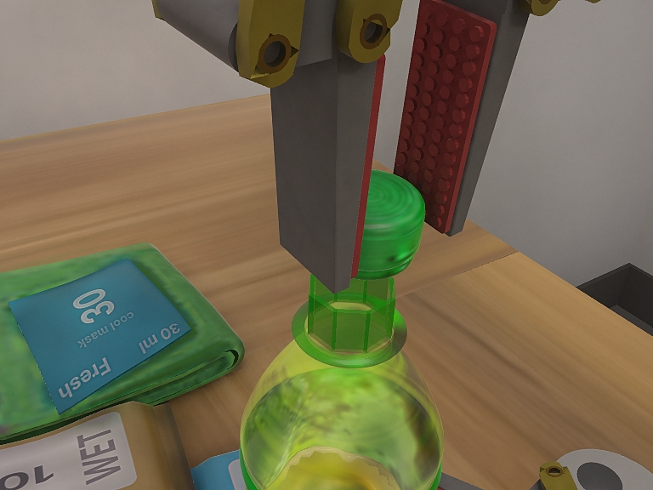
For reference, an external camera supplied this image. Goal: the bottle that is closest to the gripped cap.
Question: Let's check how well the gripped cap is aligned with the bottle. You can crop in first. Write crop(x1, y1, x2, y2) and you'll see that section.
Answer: crop(270, 150, 470, 350)
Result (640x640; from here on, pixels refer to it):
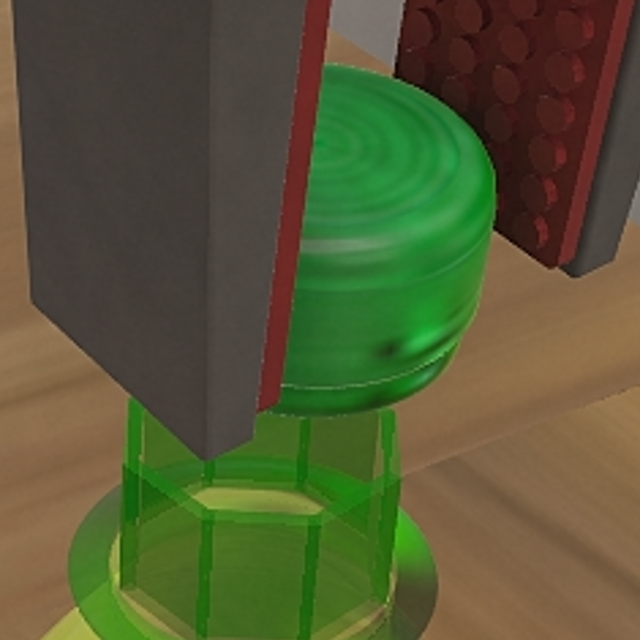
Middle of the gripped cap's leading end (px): (297, 311)
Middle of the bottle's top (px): (262, 437)
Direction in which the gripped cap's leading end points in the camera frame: [-0.05, 0.78, 0.62]
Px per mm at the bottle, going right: 12.0
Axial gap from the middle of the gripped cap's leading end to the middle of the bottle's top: 7 mm
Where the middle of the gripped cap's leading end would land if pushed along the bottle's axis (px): (291, 381)
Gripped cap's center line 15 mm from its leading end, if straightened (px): (309, 155)
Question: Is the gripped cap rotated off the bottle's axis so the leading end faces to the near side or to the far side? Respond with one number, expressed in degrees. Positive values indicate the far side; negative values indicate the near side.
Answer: +5
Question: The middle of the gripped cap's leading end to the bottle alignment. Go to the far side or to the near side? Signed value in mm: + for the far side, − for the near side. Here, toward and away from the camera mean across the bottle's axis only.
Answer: -8
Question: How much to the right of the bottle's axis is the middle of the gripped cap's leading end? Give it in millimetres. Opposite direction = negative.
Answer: +2
